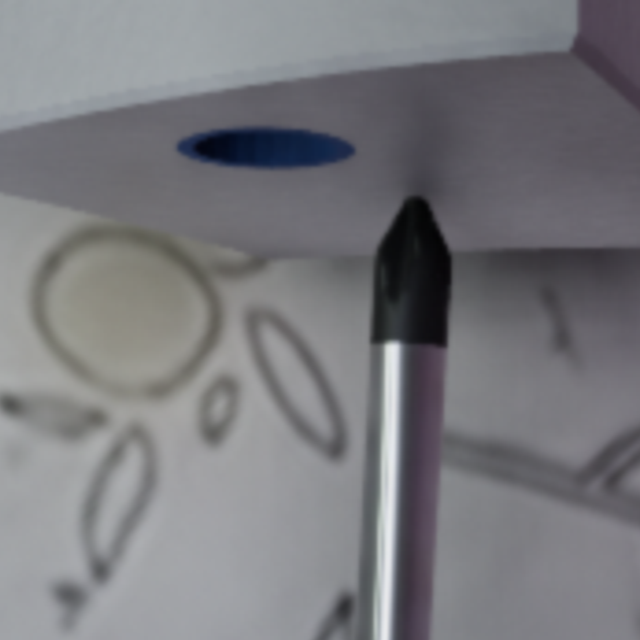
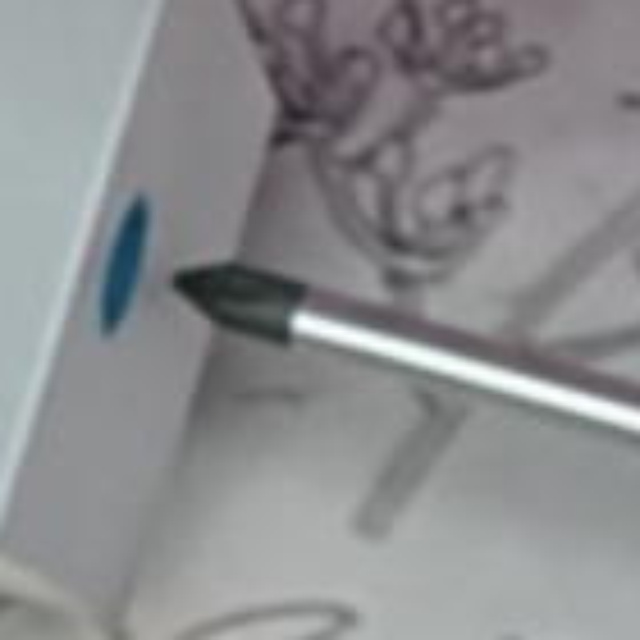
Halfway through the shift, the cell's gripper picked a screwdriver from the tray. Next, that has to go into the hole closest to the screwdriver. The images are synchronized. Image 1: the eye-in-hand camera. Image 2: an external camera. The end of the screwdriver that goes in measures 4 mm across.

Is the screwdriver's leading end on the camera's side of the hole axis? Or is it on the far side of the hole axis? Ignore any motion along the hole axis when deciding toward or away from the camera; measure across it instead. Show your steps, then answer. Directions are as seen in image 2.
Image 2: leading end at (173, 278), hole at (124, 265)
Image 1: leading end at (416, 198), hole at (265, 149)
Let g be the gap along the axis, d the offset away from image 2's camera, and s the offset downward in image 2
s ≈ 0.0 mm
In image 2 it looks 2.9 mm out along the axis: 0.97 g + 0.23 d = 2.9
In image 1 it looks 7.7 mm across the axis (right is positive): 0.68 d - 0.74 s = 7.7
Solving: g = 0.3 mm, d = 11.3 mm
=> Far side
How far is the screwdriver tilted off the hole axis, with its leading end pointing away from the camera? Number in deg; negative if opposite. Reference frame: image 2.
-1
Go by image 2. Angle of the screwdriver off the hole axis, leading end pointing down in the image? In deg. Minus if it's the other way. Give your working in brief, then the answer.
Leading end at (173, 278)
20 mm back along its center line: (508, 380)
If it were straight, that would be at (511, 365)
The difference has a component of 15.6 px down in the image
At about 17.91 px/mm, that's 15.6 / 17.91 = 0.9 mm
Its rear end leans asin(0.9 / 20) = 3° that way, so its leading end points up in the image
=> -3
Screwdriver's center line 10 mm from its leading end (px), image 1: (406, 389)
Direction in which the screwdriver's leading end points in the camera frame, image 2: [-0.95, -0.28, 0.17]
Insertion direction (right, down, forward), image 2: [-0.95, -0.23, 0.19]
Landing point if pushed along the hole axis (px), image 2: (168, 277)
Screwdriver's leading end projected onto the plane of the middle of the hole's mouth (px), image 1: (416, 193)
